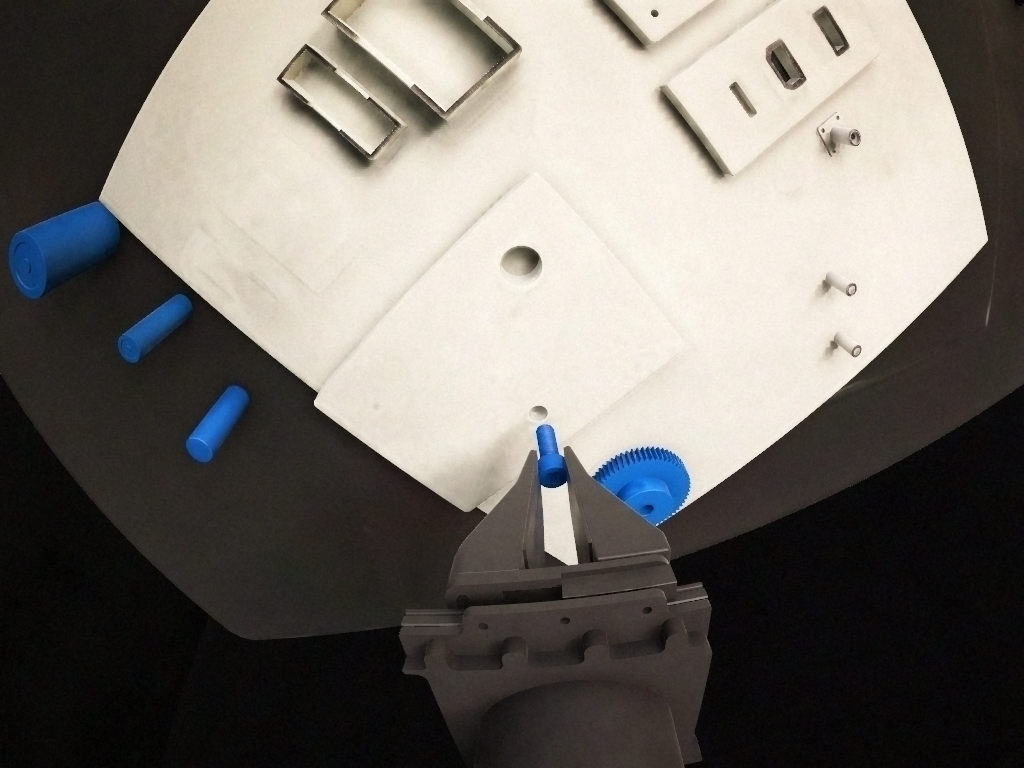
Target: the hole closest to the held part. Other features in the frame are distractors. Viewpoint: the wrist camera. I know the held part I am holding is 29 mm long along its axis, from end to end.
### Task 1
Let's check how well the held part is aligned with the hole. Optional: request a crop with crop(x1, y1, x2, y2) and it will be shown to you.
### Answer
crop(480, 360, 610, 490)
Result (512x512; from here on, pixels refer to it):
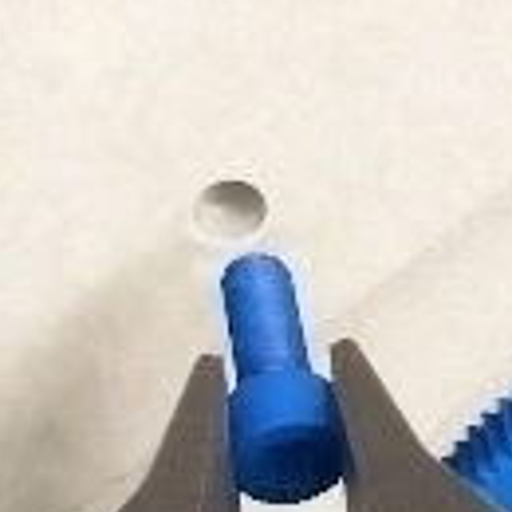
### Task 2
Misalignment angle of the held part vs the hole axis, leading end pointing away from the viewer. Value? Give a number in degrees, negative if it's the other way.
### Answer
-5
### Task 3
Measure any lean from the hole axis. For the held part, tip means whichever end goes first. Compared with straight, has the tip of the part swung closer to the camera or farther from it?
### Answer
closer
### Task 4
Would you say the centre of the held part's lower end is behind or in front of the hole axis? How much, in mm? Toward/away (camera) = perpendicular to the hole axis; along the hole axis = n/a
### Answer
In front, 3 mm
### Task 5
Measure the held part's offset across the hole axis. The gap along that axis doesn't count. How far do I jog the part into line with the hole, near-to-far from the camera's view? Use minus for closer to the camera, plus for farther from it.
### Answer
+3 mm
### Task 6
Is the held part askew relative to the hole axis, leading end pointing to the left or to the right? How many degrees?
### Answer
Left, 1°
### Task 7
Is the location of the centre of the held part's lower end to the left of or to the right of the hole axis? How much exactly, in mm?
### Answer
Right, 2 mm
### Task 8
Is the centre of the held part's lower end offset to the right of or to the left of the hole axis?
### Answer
Right
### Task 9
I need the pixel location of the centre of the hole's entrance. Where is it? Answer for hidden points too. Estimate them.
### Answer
(229, 211)
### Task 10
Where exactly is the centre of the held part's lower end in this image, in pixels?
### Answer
(256, 279)
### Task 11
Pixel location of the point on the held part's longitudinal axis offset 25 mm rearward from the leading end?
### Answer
(286, 440)
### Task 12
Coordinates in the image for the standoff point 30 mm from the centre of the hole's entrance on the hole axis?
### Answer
(254, 367)
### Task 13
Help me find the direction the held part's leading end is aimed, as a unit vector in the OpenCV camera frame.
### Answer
[-0.07, -0.59, 0.81]
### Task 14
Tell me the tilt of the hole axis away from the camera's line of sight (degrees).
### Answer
35°
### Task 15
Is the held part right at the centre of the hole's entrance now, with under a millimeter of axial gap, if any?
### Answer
No
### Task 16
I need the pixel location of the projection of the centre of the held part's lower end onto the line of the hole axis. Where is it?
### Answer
(244, 304)
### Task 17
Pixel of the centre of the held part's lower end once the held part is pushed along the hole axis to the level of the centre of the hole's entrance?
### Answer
(240, 187)
